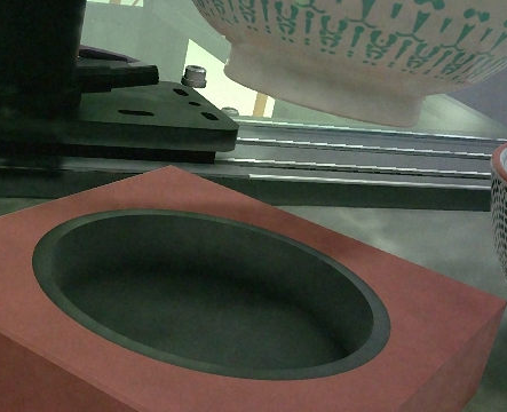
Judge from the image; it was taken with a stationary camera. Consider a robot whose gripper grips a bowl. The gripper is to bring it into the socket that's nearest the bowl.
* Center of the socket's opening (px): [212, 281]
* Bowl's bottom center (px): [318, 99]
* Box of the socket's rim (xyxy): [49, 214, 373, 369]
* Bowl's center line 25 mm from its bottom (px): [345, 7]
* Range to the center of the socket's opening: 24.2 cm
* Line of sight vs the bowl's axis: 84°
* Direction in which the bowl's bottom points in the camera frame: [-0.24, 0.94, 0.25]
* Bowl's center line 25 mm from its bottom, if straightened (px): [341, 7]
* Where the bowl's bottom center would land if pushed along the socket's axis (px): [284, 237]
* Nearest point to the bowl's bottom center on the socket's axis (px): [246, 123]
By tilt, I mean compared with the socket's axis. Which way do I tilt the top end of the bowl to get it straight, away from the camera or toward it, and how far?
Toward the camera, 7 degrees
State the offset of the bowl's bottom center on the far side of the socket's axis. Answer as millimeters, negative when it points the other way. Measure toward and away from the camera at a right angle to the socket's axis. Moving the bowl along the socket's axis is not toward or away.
+40.0
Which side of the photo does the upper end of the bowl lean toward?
The right.
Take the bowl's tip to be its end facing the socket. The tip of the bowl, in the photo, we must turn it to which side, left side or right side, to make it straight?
right
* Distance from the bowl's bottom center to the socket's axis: 43.0 mm
